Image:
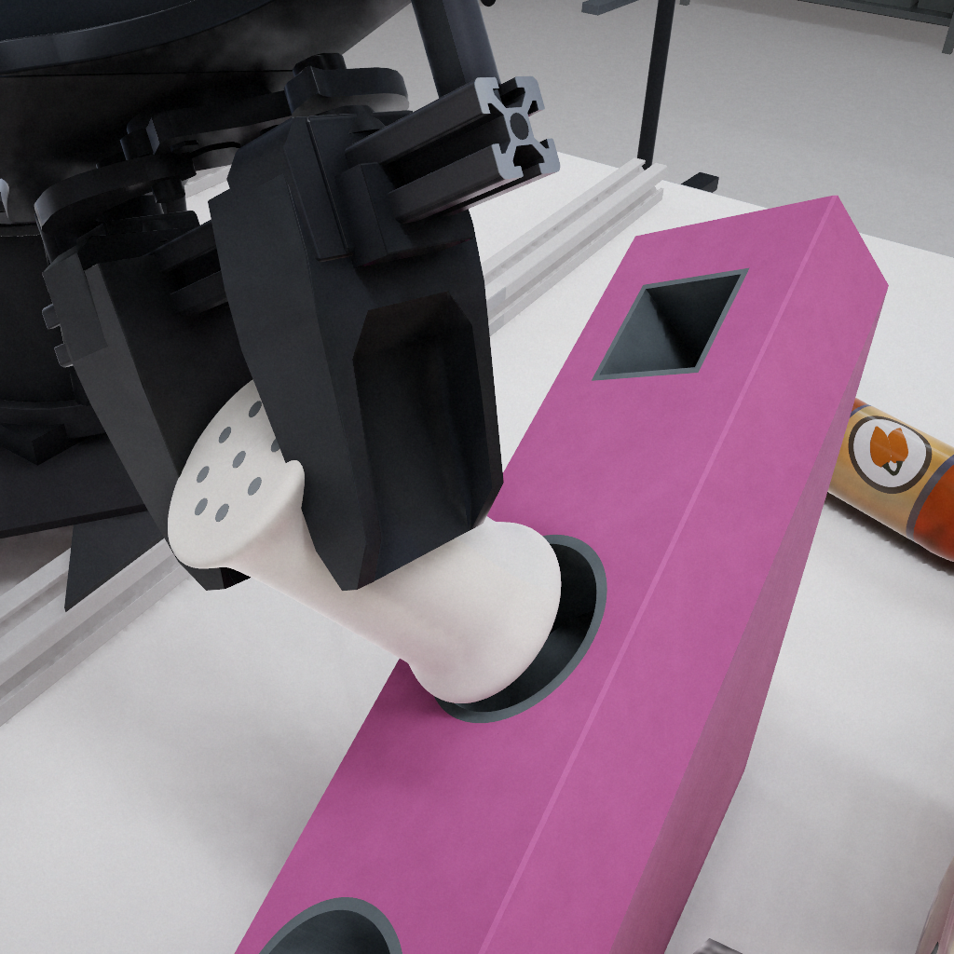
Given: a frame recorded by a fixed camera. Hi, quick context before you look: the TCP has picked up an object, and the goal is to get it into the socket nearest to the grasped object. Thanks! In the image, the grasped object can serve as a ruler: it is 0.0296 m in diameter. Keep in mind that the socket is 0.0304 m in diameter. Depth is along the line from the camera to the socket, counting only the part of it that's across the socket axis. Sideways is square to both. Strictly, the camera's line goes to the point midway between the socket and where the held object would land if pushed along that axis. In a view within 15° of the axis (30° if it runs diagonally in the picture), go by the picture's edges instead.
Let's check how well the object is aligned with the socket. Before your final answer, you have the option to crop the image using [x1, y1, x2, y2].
[60, 280, 640, 860]
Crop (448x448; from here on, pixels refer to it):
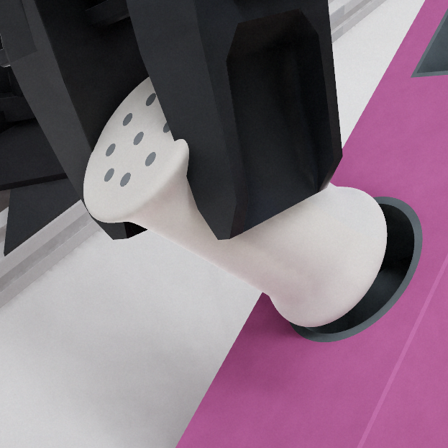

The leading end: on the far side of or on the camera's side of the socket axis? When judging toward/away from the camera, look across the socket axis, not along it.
far side

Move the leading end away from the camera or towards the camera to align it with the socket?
towards

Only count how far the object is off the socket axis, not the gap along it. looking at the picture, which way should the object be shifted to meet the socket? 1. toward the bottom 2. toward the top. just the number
2

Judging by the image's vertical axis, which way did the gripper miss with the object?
Down

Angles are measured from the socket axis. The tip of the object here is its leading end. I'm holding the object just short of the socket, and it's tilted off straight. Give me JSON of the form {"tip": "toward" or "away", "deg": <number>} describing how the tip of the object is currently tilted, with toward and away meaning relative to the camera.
{"tip": "away", "deg": 4}

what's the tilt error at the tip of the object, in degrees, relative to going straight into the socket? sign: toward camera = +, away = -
-4°

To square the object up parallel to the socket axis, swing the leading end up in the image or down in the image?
down

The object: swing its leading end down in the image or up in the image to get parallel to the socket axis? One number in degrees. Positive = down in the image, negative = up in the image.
8
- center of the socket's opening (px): (350, 265)
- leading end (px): (329, 257)
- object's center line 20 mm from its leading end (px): (260, 214)
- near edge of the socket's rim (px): (389, 300)
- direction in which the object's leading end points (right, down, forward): [0.65, 0.48, 0.59]
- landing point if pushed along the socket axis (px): (342, 268)
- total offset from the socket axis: 2.1 mm
